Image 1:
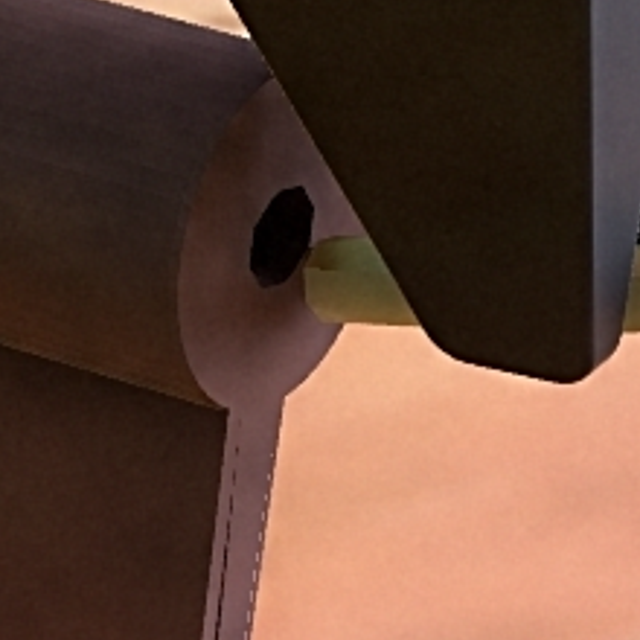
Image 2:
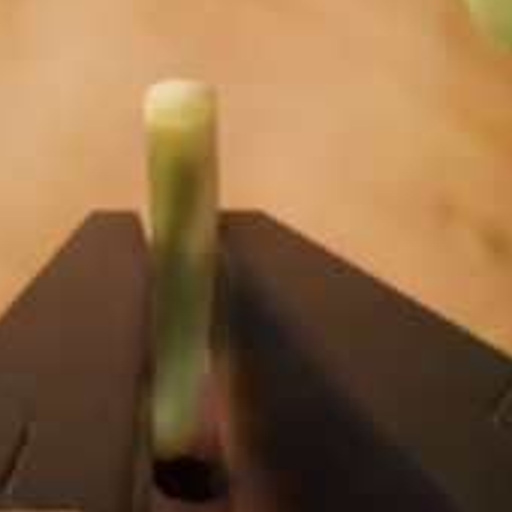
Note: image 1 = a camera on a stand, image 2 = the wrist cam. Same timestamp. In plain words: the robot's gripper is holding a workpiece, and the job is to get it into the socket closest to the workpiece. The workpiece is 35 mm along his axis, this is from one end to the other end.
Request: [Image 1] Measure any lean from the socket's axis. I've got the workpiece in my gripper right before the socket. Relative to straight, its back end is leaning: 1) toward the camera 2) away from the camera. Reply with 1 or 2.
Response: 1
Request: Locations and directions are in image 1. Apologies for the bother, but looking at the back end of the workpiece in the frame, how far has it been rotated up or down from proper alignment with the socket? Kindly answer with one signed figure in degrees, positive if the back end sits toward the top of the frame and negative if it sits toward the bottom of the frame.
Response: +13°
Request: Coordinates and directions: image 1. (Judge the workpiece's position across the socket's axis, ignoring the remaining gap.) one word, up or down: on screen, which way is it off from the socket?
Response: down
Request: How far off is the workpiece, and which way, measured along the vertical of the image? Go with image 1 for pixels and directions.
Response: 1.7 mm toward the bottom
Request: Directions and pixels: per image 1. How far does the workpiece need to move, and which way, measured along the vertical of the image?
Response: 1.7 mm toward the top
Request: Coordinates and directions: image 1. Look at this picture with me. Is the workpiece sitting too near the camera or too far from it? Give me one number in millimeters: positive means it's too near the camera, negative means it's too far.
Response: -3.6 mm
